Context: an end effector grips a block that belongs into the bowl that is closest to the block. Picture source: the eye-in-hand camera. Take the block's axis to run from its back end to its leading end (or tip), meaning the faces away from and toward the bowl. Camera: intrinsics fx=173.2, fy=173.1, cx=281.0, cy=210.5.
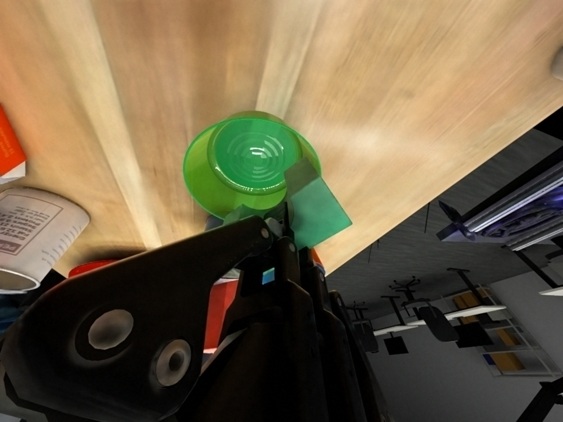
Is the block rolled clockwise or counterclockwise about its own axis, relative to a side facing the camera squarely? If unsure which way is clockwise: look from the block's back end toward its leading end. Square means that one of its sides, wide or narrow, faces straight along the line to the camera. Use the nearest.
counterclockwise
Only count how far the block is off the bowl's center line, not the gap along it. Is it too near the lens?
Yes
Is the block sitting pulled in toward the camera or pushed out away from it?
Pulled in toward the camera, 9.5 mm.
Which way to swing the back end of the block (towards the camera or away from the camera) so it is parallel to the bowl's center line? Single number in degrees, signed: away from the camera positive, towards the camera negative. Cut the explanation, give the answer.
17
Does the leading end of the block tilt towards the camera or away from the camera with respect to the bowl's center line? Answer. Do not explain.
away
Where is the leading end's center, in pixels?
(278, 205)
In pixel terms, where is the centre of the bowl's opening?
(255, 187)
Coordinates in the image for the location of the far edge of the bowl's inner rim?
(259, 225)
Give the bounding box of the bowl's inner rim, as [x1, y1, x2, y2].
[186, 119, 319, 225]
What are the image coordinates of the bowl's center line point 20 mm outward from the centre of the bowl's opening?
(255, 203)
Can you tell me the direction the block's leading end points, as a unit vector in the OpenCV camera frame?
[-0.07, -0.54, 0.84]
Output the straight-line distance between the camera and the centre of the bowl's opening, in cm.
16.0 cm
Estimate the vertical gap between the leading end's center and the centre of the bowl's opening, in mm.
31.9
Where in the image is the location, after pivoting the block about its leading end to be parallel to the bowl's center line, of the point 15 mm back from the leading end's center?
(279, 221)
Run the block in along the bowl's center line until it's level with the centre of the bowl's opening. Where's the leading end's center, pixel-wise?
(275, 178)
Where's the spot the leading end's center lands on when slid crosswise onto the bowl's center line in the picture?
(255, 214)
